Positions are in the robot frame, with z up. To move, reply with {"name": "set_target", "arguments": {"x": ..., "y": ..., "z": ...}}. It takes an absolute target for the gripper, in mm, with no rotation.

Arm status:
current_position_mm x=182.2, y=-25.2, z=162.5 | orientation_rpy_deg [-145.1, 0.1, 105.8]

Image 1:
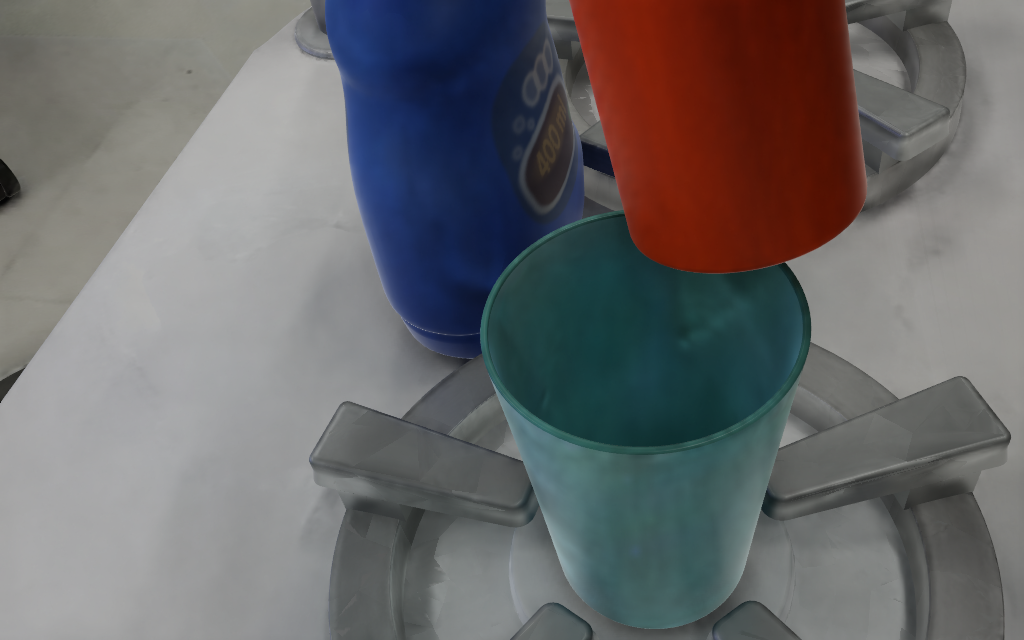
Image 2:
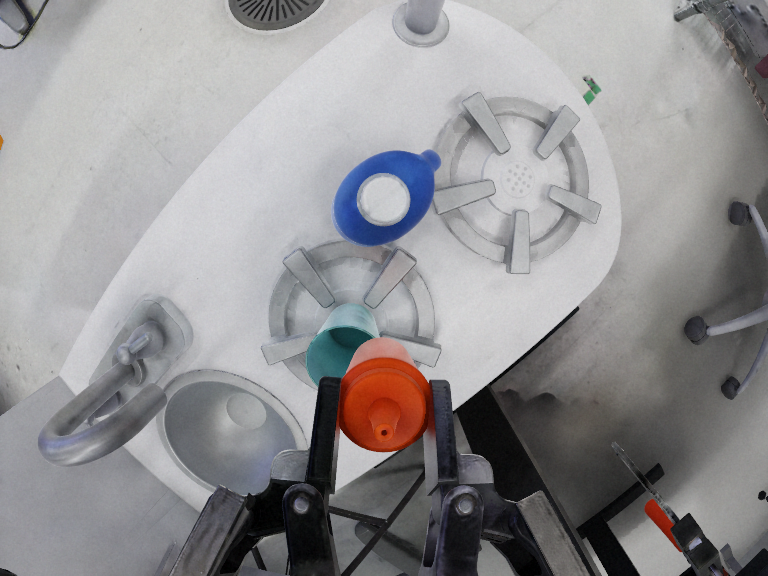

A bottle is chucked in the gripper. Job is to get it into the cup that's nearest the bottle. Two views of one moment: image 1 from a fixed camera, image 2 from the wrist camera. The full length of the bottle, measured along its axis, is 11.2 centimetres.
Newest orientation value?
[-145.1, 0.1, 105.8]
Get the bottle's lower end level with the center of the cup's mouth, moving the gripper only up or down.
{"name": "set_target", "arguments": {"x": 182.2, "y": -25.2, "z": 154.9}}
